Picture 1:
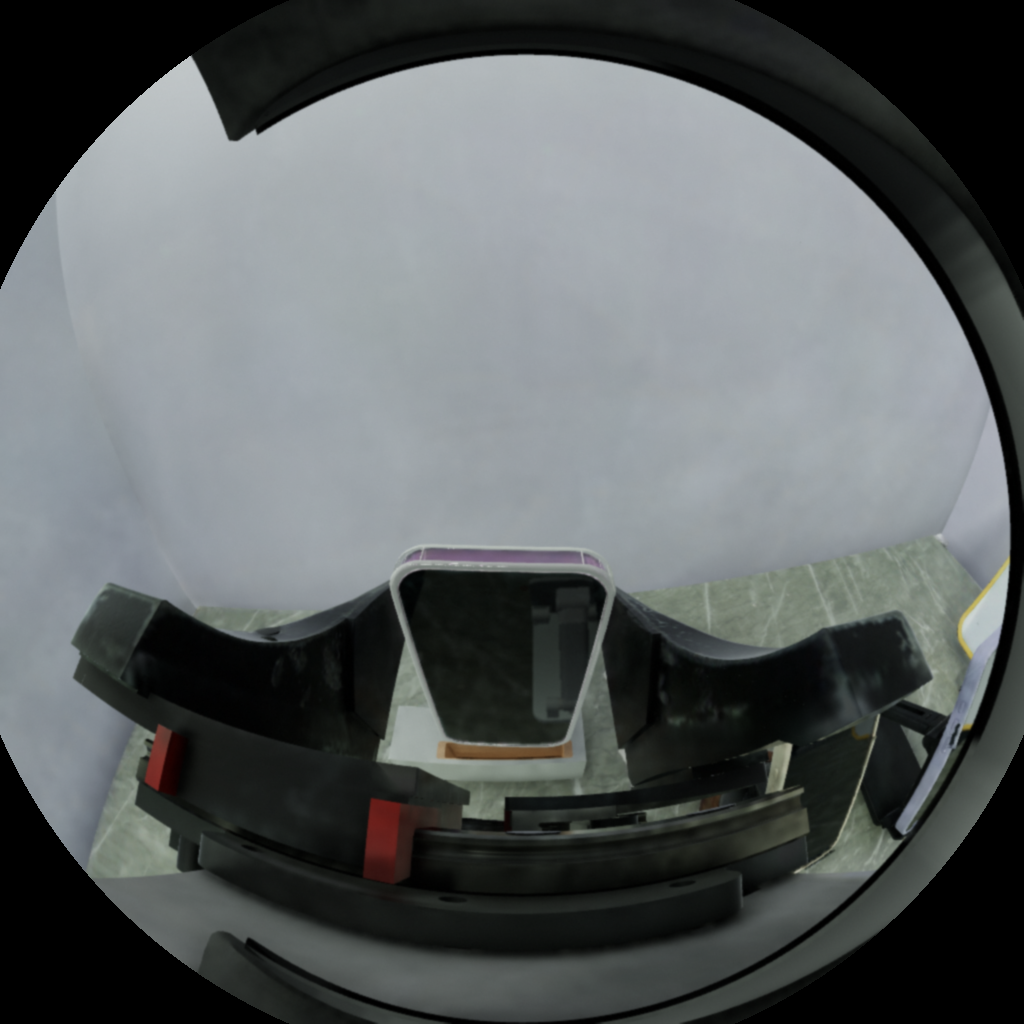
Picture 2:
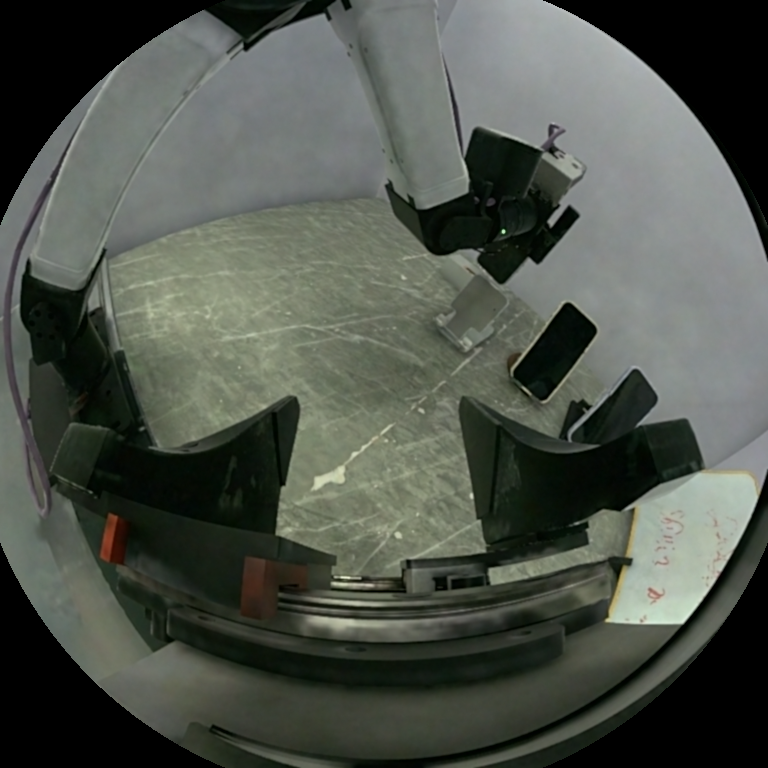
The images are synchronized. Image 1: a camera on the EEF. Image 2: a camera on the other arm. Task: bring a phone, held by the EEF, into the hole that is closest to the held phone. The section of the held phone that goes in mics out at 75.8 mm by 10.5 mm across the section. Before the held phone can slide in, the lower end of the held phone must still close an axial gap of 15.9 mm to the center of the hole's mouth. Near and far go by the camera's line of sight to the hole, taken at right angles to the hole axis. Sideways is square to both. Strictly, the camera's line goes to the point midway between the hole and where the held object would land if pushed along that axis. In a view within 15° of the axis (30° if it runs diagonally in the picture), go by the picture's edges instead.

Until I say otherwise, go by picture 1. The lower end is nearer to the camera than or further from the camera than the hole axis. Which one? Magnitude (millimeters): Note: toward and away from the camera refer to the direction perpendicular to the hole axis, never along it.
further, 1.3 mm
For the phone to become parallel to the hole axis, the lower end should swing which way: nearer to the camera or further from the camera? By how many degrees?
nearer, 1°
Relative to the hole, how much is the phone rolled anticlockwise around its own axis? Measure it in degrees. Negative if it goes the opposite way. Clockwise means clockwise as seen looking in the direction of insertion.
-1
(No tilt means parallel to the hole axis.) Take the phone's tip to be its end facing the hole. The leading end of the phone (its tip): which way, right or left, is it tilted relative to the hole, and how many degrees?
Left, 5°
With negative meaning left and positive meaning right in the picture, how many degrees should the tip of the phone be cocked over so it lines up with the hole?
5°
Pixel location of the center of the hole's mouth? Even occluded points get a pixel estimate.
(503, 751)
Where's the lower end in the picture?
(505, 739)
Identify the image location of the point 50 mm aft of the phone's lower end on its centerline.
(504, 705)
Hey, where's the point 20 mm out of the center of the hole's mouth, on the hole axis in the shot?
(500, 740)
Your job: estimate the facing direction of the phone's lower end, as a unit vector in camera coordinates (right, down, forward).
[-0.01, 0.82, 0.57]
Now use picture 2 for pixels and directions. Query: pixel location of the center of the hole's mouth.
(481, 280)
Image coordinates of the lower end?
(487, 274)
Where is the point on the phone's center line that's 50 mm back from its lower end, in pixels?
(503, 255)
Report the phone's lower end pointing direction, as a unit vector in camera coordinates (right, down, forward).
[-0.37, 0.48, 0.80]
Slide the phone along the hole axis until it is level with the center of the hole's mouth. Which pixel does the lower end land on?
(483, 281)
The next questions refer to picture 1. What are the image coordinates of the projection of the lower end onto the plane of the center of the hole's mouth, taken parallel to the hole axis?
(508, 748)
